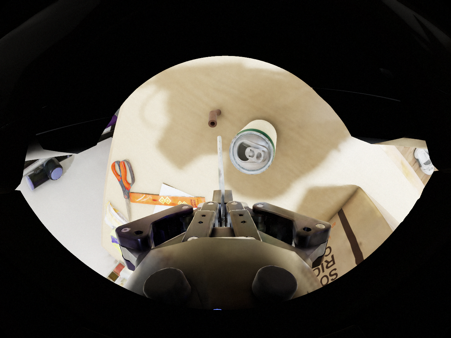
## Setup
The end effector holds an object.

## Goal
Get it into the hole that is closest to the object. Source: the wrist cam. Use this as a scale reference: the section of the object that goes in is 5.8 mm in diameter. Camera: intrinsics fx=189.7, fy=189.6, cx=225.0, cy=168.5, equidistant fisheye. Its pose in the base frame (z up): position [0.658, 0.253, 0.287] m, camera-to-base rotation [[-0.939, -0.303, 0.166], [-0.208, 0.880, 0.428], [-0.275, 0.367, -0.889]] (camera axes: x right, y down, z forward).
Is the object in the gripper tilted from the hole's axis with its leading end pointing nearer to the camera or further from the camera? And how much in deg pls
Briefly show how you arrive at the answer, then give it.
If it were straight, the object would be seen about 30° from end-on
It's seen about 30° from end-on
Its back end leans 30 - 30 = 0°
Final answer: 0 degrees
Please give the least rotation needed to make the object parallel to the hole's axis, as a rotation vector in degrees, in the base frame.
[0, 0, 0]
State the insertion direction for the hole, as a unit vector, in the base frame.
[0.37, -0.22, -0.90]
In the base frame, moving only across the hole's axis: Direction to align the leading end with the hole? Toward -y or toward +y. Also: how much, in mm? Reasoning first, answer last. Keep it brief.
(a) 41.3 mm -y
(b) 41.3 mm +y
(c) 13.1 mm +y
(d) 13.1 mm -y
Move to the right ≈ -9.0 mm, along [-0.92, -0.22, -0.33]
Move further from the camera ≈ -15.9 mm, along [-0.13, 0.95, -0.28]
y: -9.0 × -0.22 + -15.9 × 0.95 = -13.1 mm
Final answer: d
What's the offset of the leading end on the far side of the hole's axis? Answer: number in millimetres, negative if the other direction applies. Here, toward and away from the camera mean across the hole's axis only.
15.9
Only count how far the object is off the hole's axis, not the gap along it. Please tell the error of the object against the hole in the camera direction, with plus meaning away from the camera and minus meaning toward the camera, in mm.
+15.9 mm
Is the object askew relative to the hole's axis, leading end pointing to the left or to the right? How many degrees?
0 degrees
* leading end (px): (219, 137)
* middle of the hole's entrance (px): (212, 123)
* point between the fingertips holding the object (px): (222, 200)
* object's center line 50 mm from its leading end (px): (220, 158)
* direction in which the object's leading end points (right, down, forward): [-0.05, -0.64, 0.77]
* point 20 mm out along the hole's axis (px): (212, 130)
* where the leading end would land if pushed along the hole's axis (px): (219, 132)
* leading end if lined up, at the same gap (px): (212, 127)
